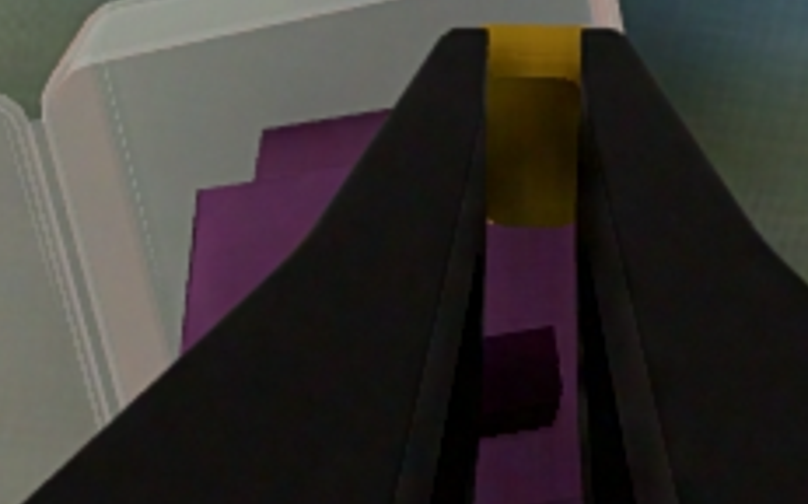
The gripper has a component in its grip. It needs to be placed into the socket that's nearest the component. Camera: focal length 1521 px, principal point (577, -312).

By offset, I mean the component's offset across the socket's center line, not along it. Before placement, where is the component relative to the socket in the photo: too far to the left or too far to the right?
It's too far to the right.
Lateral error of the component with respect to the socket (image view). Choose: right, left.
Right
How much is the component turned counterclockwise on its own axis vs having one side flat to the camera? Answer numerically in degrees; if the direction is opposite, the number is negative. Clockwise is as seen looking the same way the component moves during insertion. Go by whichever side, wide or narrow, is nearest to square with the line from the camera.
-1.0
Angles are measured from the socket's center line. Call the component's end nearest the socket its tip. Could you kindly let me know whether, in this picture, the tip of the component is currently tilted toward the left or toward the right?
The tip is tilted toward the left.
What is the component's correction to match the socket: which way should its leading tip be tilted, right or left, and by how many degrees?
Right, 6.0 degrees
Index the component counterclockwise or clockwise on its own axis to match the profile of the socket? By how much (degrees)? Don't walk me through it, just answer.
8.1° counterclockwise
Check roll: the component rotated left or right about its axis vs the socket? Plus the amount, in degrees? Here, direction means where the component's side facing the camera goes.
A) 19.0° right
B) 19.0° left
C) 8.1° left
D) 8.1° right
C
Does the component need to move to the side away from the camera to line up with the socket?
No
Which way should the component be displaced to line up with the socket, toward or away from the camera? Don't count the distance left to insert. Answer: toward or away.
toward
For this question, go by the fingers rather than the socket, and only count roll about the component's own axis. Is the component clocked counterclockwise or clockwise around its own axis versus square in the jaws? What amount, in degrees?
1.4° clockwise
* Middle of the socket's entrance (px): (483, 385)
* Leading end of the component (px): (532, 209)
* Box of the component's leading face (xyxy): [478, 185, 585, 234]
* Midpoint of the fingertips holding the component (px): (532, 92)
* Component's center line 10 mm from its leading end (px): (533, 111)
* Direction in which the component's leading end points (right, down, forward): [-0.03, 0.88, 0.48]
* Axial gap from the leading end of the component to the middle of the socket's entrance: 18 mm
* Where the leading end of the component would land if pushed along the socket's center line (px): (552, 359)
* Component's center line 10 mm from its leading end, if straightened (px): (519, 113)
